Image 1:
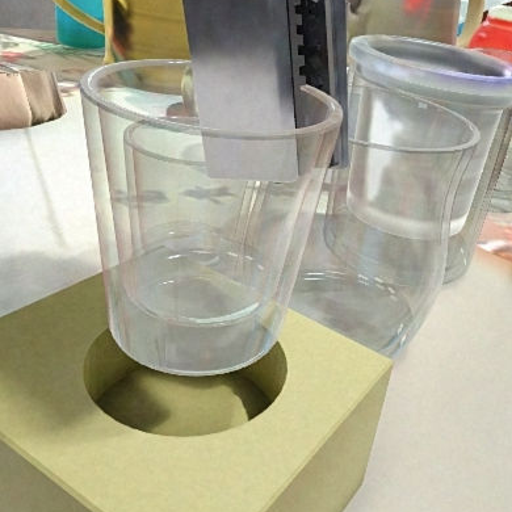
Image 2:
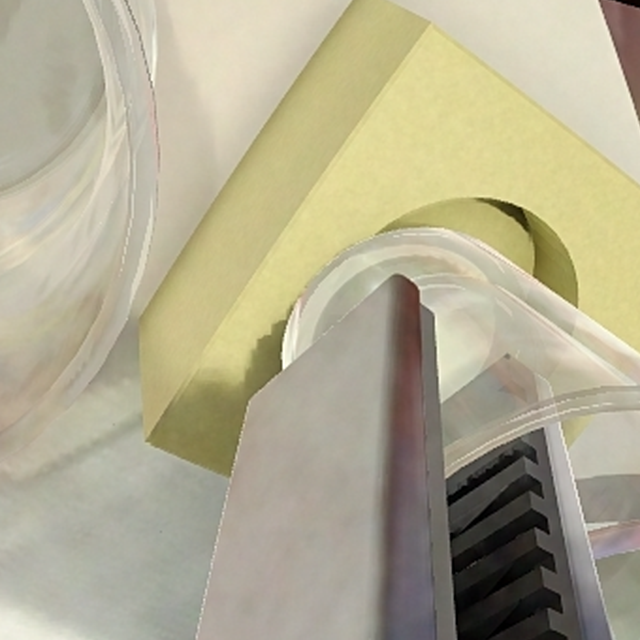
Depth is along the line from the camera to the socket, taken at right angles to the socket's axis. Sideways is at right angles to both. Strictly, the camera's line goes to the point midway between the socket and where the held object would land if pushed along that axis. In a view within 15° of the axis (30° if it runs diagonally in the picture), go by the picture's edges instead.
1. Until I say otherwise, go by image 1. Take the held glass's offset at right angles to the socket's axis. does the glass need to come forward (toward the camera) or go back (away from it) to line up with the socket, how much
forward, 9.0 mm
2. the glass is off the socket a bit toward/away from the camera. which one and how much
away, 9.0 mm
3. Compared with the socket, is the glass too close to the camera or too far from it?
Too far
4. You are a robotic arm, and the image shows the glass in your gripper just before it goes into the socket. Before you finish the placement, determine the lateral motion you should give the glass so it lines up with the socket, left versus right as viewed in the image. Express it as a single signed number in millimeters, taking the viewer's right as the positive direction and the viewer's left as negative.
-1.1 mm
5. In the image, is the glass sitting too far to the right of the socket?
Yes
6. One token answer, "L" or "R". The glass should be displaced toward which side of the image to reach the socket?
L
